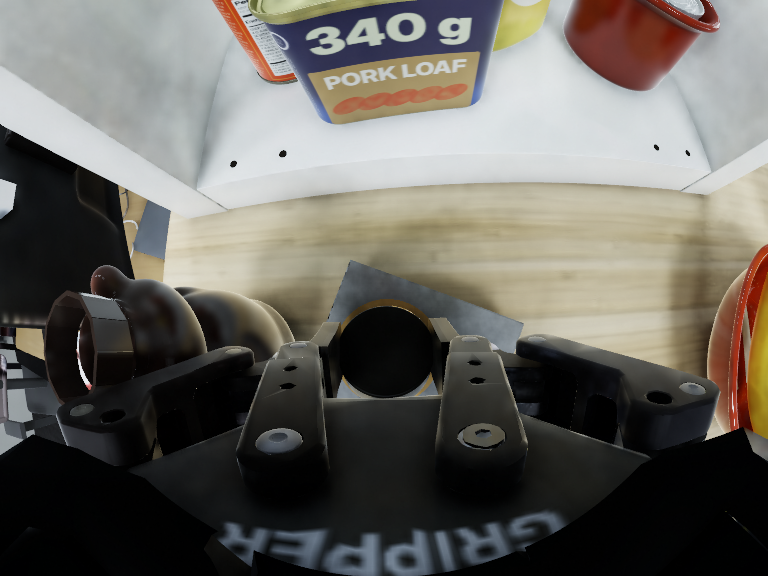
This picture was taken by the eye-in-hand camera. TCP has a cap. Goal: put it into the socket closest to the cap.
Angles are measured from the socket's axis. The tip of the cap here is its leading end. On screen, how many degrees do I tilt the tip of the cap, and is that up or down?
22°, up

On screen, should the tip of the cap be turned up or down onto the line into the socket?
up

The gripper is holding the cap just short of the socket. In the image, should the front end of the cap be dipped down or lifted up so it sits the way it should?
up

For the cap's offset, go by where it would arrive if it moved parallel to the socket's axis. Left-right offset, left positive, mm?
-0.9 mm

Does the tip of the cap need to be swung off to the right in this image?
Yes.

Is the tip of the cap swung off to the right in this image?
No.

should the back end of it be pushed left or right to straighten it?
left

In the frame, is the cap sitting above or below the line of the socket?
Below

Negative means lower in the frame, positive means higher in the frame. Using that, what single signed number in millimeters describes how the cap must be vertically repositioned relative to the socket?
+2.9 mm

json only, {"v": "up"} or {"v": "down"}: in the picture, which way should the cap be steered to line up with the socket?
{"v": "up"}
